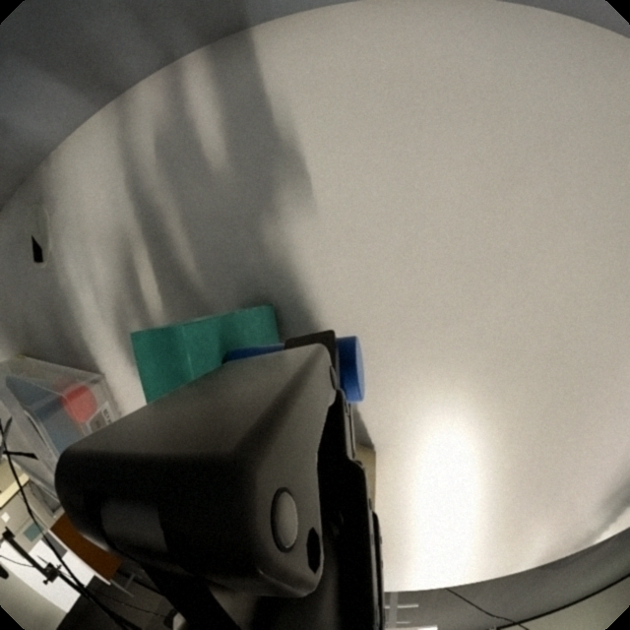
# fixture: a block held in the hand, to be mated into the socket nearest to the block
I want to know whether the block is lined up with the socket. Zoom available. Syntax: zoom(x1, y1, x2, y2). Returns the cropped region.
zoom(120, 240, 380, 500)
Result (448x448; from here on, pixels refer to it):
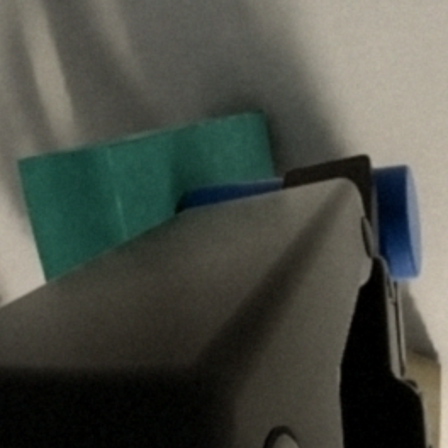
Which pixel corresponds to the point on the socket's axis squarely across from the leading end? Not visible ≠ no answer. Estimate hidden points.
[208, 237]
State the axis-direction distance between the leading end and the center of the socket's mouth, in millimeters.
2.6 mm
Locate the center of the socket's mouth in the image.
[200, 237]
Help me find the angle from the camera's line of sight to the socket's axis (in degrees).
60°
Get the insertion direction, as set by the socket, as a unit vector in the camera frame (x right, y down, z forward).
[-0.96, 0.13, 0.24]
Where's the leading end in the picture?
[205, 237]
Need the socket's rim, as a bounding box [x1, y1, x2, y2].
[172, 186, 224, 289]
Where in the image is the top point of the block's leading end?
[202, 186]
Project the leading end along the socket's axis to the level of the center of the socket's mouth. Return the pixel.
[197, 237]
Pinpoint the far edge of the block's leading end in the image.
[227, 236]
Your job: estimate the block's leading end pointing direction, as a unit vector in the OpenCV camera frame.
[-0.96, 0.13, 0.24]
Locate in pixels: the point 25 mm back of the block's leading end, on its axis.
[285, 232]
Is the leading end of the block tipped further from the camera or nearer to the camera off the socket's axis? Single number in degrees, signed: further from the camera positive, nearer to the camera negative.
0
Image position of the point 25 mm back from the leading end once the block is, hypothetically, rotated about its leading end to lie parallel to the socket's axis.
[285, 232]
